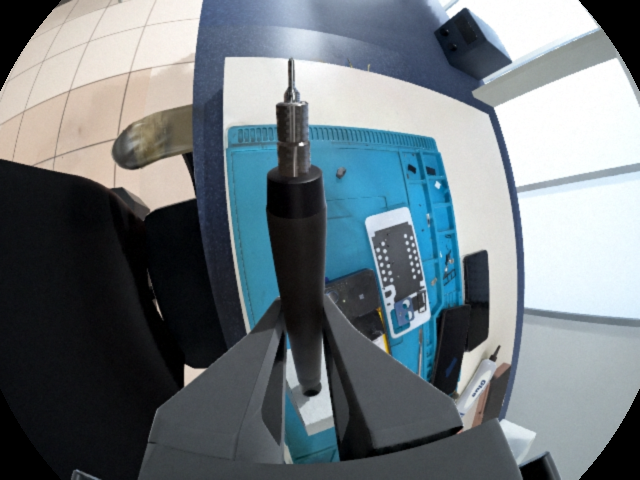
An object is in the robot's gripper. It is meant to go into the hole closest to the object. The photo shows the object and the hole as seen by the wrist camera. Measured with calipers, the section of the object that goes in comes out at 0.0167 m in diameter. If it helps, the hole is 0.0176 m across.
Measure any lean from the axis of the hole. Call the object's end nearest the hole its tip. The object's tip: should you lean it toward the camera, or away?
toward
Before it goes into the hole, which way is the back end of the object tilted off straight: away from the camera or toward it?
The back end is tilted 4.2° toward the camera.
